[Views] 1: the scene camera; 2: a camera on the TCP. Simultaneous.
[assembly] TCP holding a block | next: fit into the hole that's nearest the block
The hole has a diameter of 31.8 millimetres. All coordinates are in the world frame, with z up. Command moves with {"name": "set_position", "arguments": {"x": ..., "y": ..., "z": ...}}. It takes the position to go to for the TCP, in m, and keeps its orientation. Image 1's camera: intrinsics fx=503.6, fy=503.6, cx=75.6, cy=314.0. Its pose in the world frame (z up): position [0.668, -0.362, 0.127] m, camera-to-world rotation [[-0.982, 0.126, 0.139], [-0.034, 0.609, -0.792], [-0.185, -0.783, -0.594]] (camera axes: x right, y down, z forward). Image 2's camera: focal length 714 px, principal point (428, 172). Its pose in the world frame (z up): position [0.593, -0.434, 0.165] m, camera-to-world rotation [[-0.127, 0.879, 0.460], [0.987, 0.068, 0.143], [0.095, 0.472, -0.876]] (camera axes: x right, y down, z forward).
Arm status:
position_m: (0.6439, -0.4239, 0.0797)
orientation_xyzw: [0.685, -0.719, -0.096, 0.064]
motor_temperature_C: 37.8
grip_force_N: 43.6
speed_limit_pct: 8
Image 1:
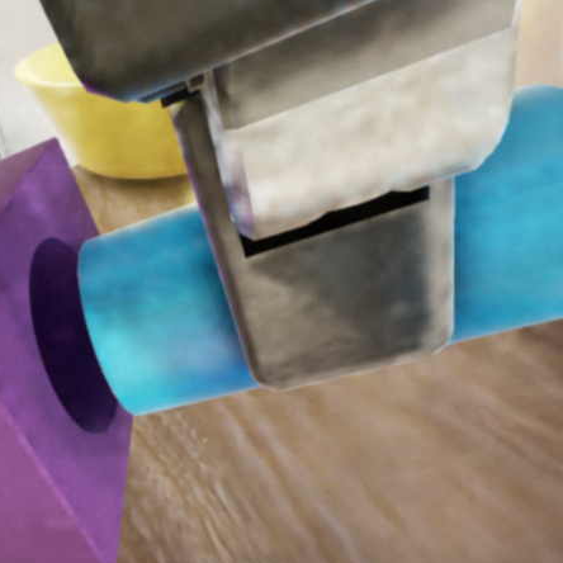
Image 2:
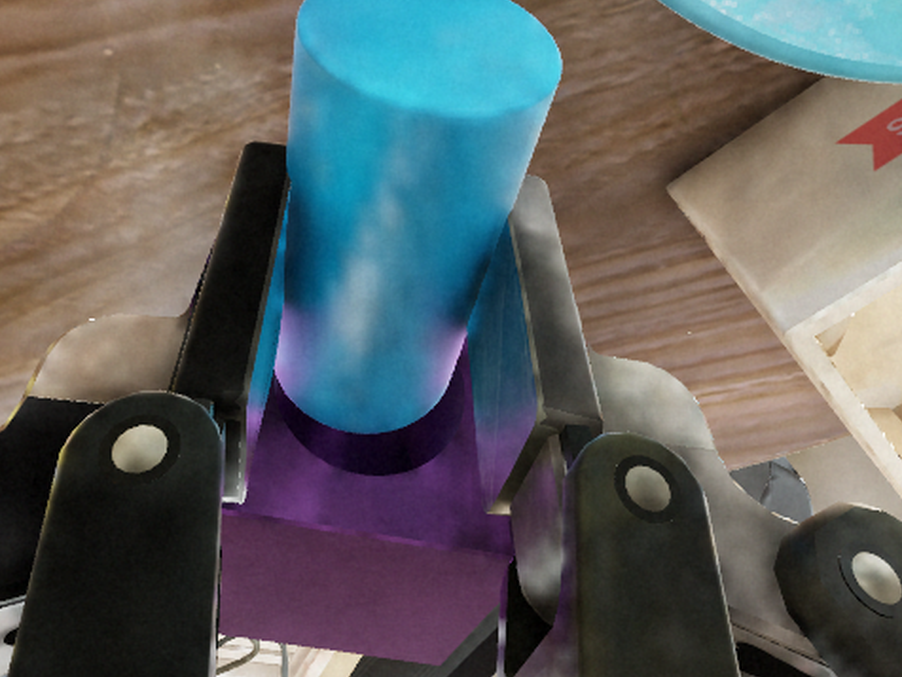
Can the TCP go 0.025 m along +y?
{"name": "set_position", "arguments": {"x": 0.6439, "y": -0.3989, "z": 0.0797}}
